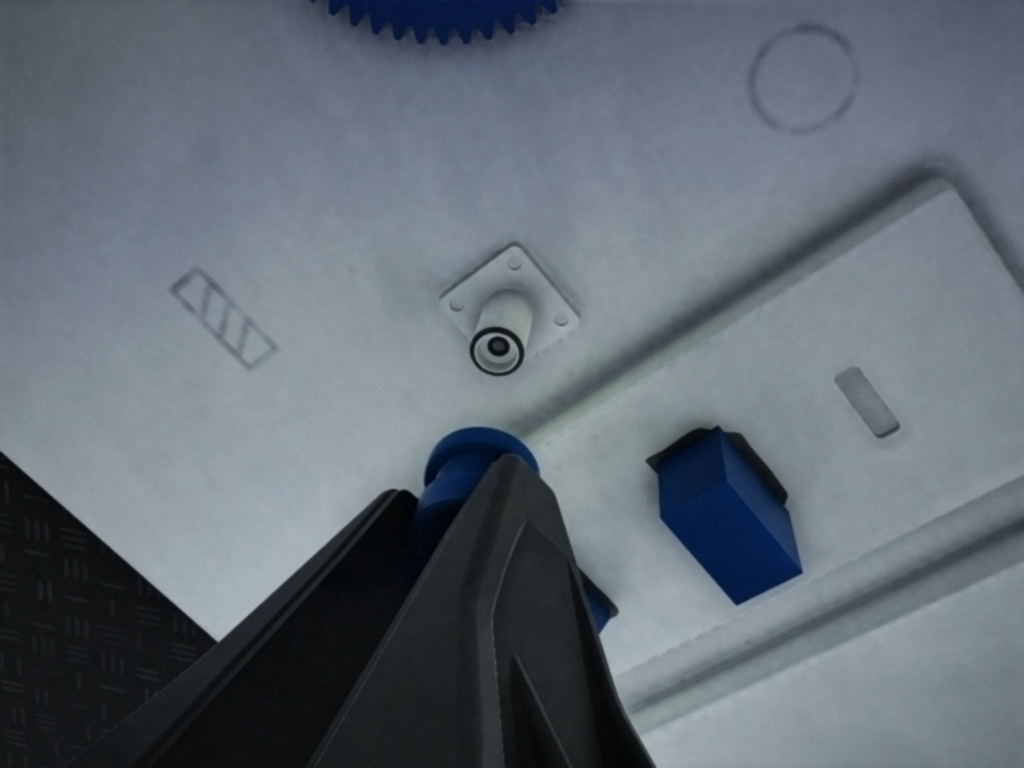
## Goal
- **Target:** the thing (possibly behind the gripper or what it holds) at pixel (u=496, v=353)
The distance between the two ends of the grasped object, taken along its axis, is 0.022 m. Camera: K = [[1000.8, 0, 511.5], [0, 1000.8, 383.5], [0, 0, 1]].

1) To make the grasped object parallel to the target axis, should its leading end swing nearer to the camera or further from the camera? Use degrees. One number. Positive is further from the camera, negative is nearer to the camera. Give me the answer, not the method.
1
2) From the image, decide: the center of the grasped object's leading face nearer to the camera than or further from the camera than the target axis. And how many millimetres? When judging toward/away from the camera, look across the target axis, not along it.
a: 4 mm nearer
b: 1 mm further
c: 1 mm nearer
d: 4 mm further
b
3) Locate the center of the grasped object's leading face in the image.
[483, 473]
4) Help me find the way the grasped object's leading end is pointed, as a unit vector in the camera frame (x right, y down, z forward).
[0.13, -0.49, 0.86]
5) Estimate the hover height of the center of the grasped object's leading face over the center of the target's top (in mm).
29 mm
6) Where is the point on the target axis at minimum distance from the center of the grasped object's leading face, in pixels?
[465, 458]
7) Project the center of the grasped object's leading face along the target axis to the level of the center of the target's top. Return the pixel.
[511, 366]
